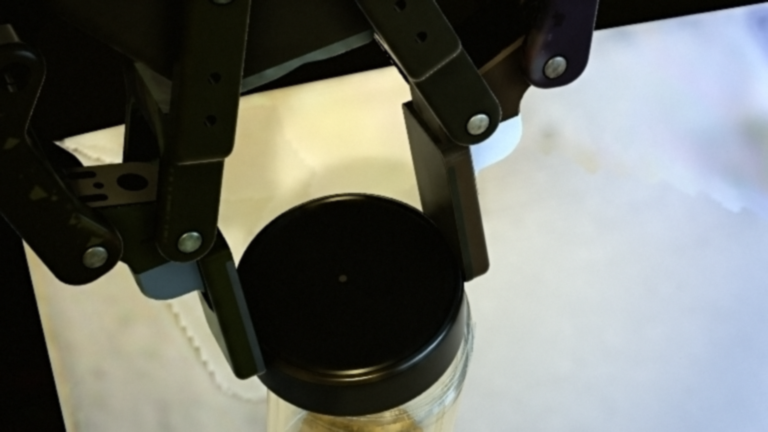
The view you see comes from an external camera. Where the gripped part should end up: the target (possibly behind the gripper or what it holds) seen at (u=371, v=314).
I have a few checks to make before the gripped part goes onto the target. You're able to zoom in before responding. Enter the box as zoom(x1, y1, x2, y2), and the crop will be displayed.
zoom(170, 62, 540, 432)
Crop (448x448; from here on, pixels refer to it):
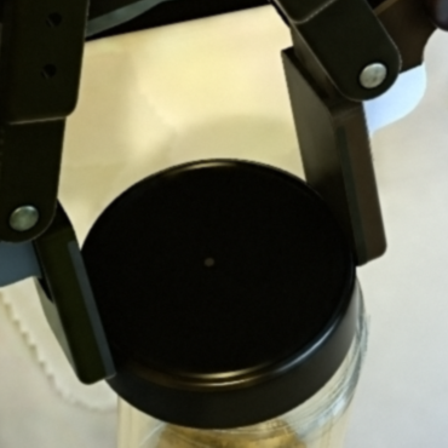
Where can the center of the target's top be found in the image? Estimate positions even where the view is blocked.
(243, 305)
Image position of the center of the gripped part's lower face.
(221, 311)
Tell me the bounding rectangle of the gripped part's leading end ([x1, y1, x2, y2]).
[85, 201, 358, 430]
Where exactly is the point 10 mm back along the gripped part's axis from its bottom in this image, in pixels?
(216, 281)
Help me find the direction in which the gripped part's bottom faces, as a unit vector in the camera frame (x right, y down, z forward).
[0.07, 0.59, 0.81]
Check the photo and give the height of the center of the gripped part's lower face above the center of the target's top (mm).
4.7
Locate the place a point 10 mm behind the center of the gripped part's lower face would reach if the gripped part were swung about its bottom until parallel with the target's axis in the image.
(222, 287)
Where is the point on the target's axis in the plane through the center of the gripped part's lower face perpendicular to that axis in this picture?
(244, 294)
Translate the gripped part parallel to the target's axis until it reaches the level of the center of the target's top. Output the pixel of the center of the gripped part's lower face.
(220, 322)
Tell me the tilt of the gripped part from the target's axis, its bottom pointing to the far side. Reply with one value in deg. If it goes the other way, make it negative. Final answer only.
-7.1
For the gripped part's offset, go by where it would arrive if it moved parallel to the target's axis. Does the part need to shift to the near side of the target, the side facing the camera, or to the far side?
far
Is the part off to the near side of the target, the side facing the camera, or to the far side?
near
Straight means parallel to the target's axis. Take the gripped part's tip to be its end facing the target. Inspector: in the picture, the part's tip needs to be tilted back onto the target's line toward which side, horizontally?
Left
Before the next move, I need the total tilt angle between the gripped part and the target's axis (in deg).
9.3
